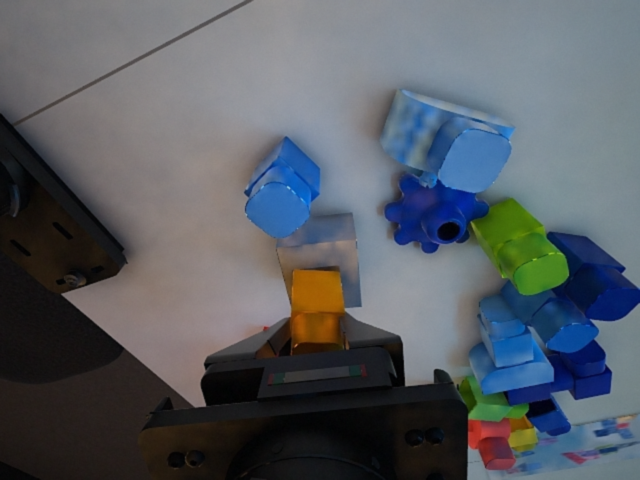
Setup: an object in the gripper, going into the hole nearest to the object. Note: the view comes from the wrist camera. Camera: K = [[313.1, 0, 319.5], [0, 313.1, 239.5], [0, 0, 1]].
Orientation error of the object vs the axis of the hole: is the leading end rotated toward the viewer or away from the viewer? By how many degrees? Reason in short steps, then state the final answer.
If it were straight, the object would be seen about 43° from end-on
It's seen about 41° from end-on
Its rear end leans 43 - 41 = 2° toward the viewer, so its leading end points away from the viewer
=> away, 2°
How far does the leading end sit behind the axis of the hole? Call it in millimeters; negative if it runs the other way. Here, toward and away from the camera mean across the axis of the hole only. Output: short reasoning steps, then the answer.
Leading end at (315,287), hole at (318,285)
Gap along the axis ≈ 2.4 mm
Pushed straight in, it lands at (315,285)
Its miss has a component of 0.3 px away from the viewer
Scale that way ≈ 1.07 px/mm
Offset = 0.3 / 1.07 = 0.3 mm
=> +0.3
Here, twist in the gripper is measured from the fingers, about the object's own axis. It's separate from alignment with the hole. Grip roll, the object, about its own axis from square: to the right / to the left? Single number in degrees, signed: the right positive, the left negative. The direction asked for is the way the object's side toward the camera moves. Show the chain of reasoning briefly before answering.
Across its leading end, its midline runs from (292,286) to (337,288)
Square in the fingers, that would run from (292,290) to (337,285)
So it's rolled about 12° to the right
=> +12
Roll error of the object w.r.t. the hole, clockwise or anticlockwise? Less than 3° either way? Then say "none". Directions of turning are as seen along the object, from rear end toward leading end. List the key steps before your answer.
Across its leading end, its midline runs from (292,286) to (337,288)
Matched to the hole, that would run from (292,290) to (337,285)
So it's rolled about 13° clockwise
=> clockwise
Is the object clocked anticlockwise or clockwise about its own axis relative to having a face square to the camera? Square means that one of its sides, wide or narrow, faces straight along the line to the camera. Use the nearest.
clockwise
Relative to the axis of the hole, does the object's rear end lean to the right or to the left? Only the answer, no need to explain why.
right
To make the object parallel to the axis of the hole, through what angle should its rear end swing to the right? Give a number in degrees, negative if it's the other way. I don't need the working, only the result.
-2
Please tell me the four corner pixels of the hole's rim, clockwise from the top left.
(291,269), (339,265), (343,299), (299,303)
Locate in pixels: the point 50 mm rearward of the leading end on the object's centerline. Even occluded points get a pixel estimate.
(316,347)
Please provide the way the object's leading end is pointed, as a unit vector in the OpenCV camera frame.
[-0.03, -0.54, 0.84]
